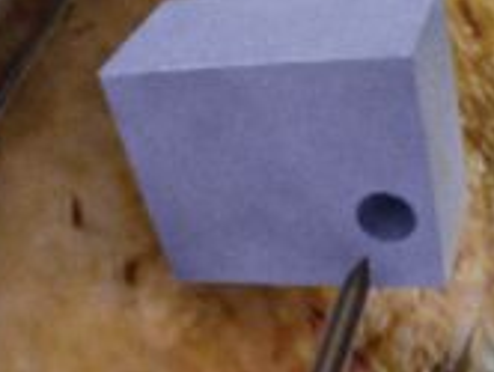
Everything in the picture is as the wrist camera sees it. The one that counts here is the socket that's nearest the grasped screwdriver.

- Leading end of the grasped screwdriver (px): (365, 258)
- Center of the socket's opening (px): (385, 217)
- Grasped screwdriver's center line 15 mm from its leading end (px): (347, 313)
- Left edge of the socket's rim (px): (355, 207)
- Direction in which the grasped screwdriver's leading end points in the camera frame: [0.20, -0.67, 0.72]
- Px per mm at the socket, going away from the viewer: 4.1
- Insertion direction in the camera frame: [0.20, -0.67, 0.72]
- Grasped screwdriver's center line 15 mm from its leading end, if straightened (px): (347, 313)
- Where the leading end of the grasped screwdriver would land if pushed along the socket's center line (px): (366, 256)
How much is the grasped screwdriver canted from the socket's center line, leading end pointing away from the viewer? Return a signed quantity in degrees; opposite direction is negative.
0.2
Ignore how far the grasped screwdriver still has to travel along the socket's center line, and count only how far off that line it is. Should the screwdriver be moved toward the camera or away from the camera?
toward the camera
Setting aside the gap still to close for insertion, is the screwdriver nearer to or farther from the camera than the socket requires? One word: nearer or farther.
farther
